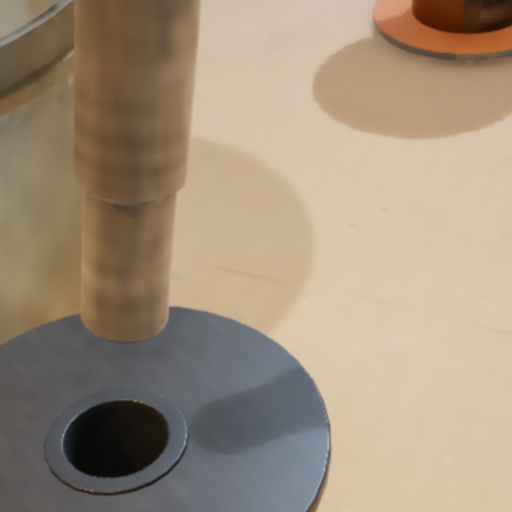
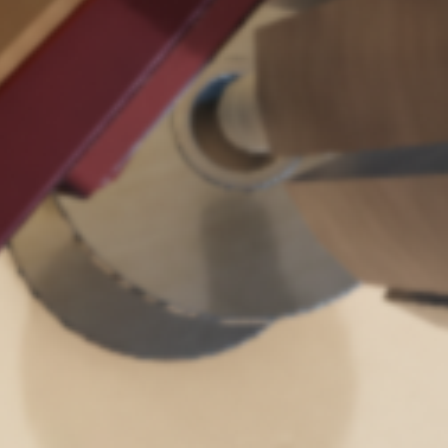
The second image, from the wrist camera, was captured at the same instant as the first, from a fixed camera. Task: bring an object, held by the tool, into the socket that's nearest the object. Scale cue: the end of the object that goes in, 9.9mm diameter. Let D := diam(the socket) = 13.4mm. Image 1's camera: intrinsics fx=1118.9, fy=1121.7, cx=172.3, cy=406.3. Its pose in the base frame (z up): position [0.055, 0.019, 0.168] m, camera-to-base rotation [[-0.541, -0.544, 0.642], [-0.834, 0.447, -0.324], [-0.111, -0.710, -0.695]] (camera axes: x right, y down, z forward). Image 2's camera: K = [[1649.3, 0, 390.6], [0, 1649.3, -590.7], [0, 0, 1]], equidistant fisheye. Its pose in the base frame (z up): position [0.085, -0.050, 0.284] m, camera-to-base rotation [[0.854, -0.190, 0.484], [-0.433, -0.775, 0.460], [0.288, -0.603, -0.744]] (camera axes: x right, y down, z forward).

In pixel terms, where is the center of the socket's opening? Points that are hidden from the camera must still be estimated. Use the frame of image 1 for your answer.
[115, 437]
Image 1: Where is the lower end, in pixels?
[124, 323]
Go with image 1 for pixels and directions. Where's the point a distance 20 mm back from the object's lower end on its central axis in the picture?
[130, 165]
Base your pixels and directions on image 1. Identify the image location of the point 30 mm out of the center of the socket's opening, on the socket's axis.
[76, 250]
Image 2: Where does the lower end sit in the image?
[255, 113]
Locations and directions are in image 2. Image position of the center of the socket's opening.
[241, 123]
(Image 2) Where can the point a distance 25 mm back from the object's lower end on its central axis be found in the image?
[318, 101]
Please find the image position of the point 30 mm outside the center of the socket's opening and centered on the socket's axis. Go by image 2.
[294, 66]
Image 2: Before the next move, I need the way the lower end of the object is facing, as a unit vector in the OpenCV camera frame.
[-0.35, 0.44, 0.83]
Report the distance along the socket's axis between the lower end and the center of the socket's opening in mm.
20.8 mm
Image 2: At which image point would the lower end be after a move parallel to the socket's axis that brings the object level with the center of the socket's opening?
[221, 148]
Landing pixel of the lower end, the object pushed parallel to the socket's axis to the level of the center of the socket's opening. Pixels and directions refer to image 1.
[147, 447]
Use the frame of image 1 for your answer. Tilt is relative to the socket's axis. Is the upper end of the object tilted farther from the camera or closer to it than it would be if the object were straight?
farther
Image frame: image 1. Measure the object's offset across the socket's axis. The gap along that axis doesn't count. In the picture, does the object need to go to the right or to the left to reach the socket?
It needs to go to the left.
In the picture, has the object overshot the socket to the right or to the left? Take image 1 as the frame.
It has overshot to the right.
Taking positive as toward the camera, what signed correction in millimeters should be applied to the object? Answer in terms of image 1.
-2.8 mm
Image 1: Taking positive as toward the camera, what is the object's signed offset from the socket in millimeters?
+2.8 mm
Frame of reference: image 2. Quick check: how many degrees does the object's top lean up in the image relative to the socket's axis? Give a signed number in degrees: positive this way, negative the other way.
-10
